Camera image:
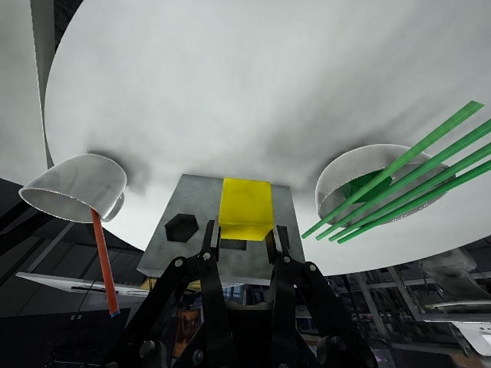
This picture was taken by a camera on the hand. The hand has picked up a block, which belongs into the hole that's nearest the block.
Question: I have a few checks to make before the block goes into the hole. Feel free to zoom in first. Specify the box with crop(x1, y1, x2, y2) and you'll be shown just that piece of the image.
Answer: crop(180, 170, 300, 290)
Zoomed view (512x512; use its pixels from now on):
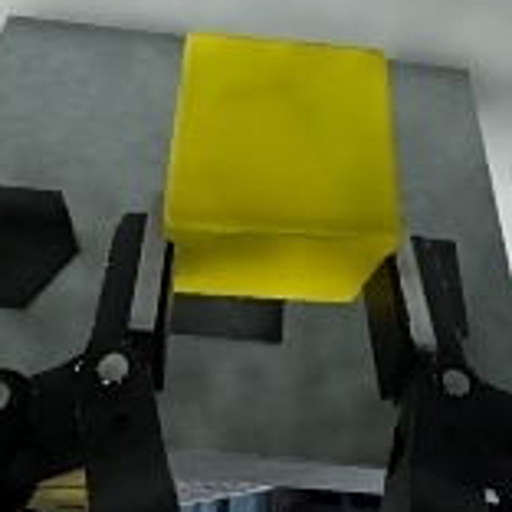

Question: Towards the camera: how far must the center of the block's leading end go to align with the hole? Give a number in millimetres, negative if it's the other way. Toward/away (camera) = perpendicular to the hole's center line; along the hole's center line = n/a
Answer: -6.3

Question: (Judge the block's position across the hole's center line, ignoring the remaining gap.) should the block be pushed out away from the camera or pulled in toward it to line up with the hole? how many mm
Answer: pushed out away from the camera, 6.3 mm

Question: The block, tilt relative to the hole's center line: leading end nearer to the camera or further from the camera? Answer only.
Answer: further

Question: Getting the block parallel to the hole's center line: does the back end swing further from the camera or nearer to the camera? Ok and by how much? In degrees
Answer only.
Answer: further, 7°
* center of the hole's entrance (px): [214, 263]
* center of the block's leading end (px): [262, 209]
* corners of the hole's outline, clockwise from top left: [155, 192], [288, 206], [282, 344], [127, 330]
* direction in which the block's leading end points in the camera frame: [-0.12, 0.57, 0.81]
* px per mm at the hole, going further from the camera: 2.7

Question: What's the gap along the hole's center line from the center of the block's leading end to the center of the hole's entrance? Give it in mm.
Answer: Unclear at this size: roughly 50 to 75 mm. A closer look would settle it.
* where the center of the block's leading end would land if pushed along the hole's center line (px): [246, 285]
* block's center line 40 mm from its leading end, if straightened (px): [280, 127]
